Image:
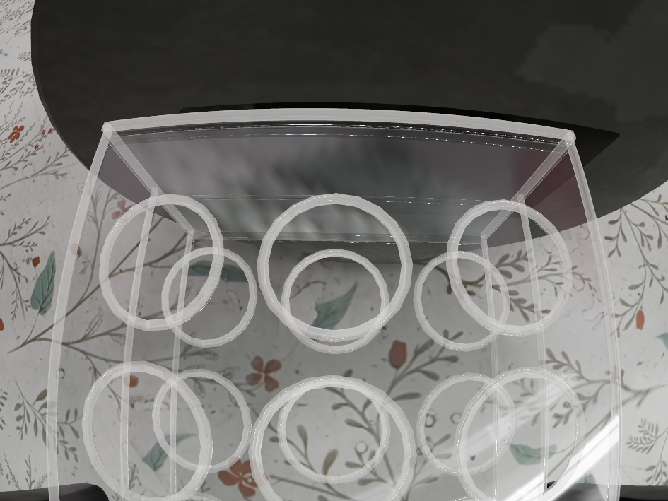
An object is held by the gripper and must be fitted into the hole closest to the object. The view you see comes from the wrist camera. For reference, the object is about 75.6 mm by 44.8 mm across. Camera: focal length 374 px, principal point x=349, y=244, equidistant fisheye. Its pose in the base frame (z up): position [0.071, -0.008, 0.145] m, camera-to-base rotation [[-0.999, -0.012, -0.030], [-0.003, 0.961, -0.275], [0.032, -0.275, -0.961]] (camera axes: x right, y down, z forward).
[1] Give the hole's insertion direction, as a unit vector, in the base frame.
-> [0.00, -1.00, 0.00]
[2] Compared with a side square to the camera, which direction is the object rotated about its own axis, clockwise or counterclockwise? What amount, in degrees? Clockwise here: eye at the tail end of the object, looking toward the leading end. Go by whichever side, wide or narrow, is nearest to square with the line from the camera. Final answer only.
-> 0°
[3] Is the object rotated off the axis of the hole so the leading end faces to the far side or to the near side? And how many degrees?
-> Far side, 5°
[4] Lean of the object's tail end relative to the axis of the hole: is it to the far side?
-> No
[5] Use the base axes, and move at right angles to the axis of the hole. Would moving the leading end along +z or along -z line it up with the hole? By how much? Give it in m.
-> -z, 0.004 m
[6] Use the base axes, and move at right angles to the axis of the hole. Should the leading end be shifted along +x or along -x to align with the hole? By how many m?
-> -x, 0.013 m
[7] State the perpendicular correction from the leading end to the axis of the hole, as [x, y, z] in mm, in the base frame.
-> [-13.3, 0.0, -3.8]
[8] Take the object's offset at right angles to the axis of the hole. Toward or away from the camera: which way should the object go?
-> Away from the camera
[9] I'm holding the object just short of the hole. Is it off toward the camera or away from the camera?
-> It's off toward the camera.
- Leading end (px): x=337, y=185
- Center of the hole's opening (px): x=402, y=174
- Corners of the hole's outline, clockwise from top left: x=177, y=108, x=622, y=133, x=520, y=217, x=242, y=212
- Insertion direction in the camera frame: [0.00, -0.96, 0.28]
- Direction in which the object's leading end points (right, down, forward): [0.01, -0.94, 0.35]
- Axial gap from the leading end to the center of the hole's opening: 0.005 m
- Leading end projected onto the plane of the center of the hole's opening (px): x=337, y=163
